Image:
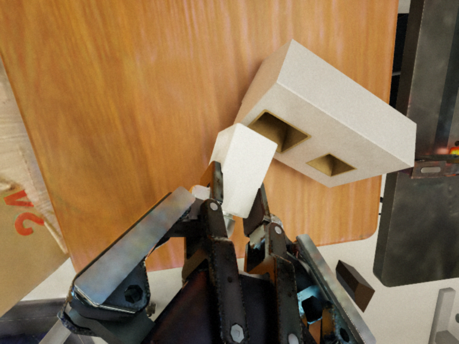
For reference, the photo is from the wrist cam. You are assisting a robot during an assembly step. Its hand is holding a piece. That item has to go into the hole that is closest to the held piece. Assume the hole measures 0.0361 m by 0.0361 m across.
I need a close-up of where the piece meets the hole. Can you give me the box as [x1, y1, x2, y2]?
[150, 60, 330, 240]
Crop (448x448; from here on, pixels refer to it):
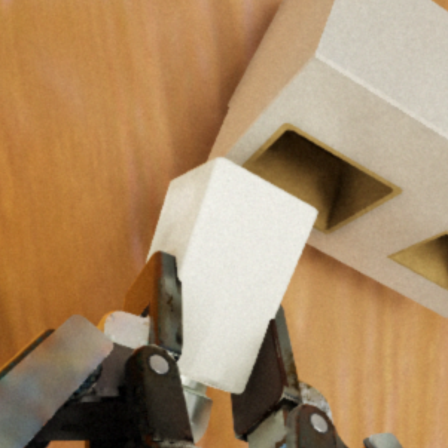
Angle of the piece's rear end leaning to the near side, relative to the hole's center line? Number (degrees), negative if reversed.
-10
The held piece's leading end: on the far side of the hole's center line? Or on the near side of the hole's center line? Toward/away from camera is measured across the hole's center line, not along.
Far side
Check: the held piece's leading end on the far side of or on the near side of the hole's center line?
Far side
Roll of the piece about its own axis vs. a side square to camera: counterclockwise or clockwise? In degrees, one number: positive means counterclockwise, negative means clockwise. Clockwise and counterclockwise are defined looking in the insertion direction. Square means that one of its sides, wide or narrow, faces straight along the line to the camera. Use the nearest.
-24
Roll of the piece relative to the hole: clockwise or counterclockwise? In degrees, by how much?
8° clockwise
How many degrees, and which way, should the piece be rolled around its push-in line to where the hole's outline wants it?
8° counterclockwise.
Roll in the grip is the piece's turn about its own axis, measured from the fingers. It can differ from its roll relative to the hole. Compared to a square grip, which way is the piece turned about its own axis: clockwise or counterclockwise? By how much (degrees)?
2° clockwise
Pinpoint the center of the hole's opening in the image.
(309, 185)
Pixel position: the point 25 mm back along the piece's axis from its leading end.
(214, 269)
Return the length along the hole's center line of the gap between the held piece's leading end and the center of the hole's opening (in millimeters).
9.3
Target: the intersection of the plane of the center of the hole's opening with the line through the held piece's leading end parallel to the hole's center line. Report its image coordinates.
(251, 169)
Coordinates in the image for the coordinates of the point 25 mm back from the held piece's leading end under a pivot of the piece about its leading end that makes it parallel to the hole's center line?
(214, 264)
